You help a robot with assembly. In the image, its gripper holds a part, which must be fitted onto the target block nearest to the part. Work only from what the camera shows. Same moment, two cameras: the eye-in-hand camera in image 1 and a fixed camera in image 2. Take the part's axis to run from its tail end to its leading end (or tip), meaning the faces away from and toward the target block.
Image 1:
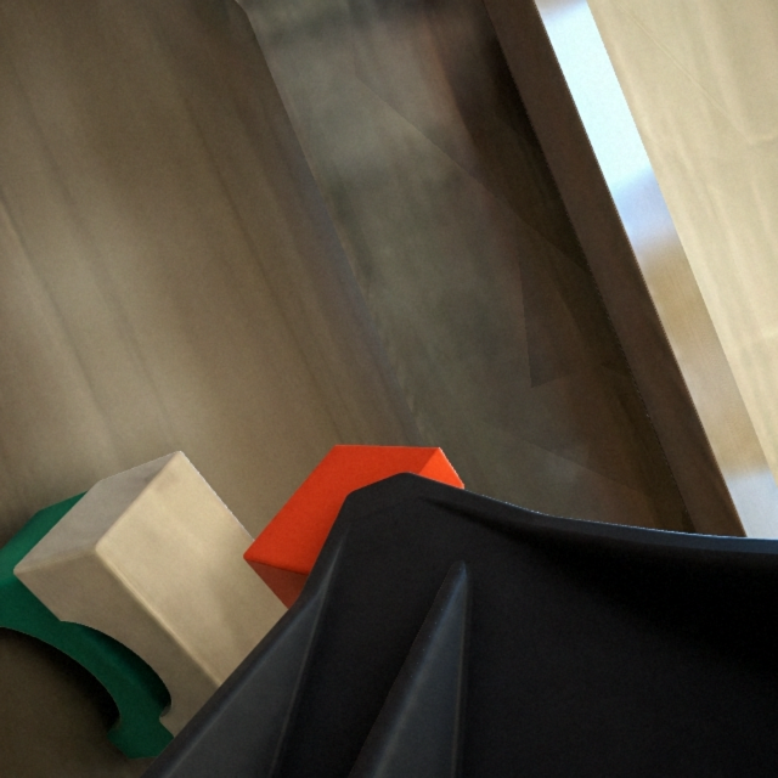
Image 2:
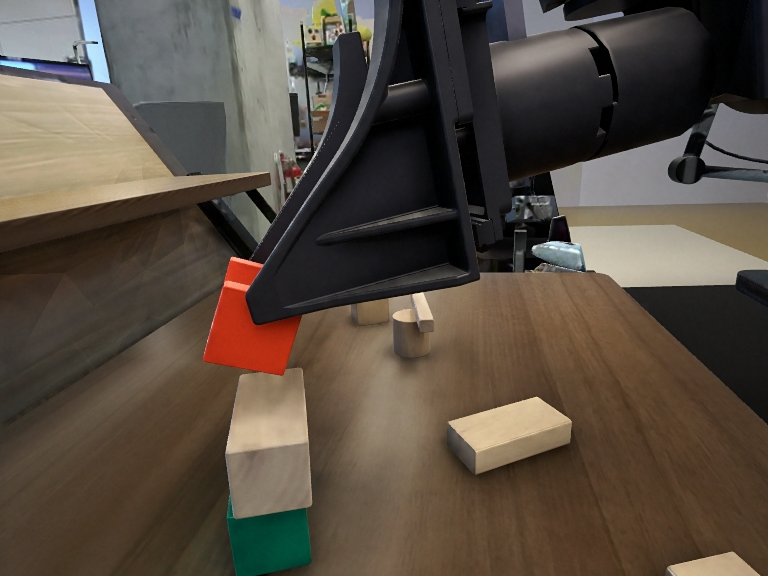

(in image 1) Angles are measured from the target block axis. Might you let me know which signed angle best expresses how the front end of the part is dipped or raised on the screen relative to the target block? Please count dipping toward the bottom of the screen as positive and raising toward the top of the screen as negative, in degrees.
-15.8°
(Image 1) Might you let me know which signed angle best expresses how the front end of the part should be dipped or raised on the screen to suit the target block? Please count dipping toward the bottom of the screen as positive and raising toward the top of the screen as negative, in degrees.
+15.8°
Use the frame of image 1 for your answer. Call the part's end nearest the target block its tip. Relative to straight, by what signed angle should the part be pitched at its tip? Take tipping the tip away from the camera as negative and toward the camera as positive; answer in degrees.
+13.8°
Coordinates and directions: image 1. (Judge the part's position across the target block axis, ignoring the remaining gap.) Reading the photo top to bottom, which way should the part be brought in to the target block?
Toward the top
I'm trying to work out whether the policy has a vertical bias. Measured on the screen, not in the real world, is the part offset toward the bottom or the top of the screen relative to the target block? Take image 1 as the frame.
Bottom
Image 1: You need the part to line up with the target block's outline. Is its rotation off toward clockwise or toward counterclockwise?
It's off toward counterclockwise.
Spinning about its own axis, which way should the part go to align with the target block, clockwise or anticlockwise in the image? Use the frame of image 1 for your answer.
It should go clockwise.
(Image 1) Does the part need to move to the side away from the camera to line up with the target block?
No
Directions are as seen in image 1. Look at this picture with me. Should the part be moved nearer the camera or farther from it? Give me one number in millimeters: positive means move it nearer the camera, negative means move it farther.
+14.5 mm
